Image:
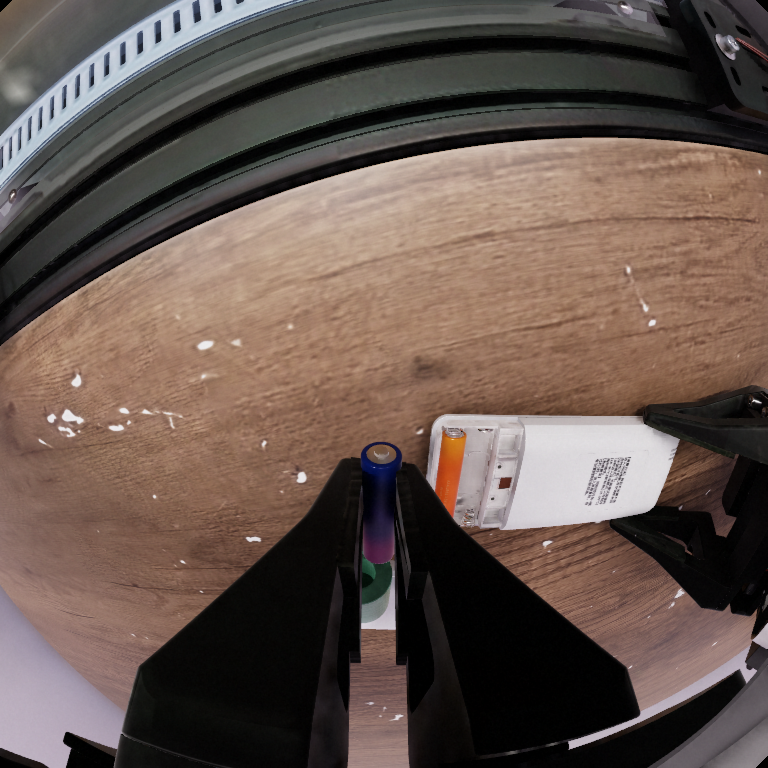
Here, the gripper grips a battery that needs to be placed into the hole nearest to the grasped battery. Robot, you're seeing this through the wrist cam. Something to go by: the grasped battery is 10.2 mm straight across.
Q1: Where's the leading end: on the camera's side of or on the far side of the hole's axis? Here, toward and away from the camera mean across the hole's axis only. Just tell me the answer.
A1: Far side
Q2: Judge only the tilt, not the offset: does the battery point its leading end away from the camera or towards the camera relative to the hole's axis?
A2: Towards
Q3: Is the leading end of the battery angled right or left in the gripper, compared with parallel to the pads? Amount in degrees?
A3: 0°
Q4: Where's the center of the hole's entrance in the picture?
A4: (358, 572)
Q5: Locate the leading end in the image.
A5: (378, 552)
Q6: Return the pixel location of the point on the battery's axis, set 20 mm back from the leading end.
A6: (379, 514)
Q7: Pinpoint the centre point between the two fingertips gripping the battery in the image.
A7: (380, 482)
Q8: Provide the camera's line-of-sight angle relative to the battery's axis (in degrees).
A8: 33
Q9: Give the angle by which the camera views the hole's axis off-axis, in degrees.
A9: 18
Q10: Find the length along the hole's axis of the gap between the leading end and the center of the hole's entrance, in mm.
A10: 10
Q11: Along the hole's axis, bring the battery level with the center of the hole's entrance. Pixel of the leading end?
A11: (378, 562)
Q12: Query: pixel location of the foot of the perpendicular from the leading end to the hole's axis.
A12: (357, 563)
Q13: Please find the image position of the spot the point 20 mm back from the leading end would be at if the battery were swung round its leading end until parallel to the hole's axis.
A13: (379, 526)
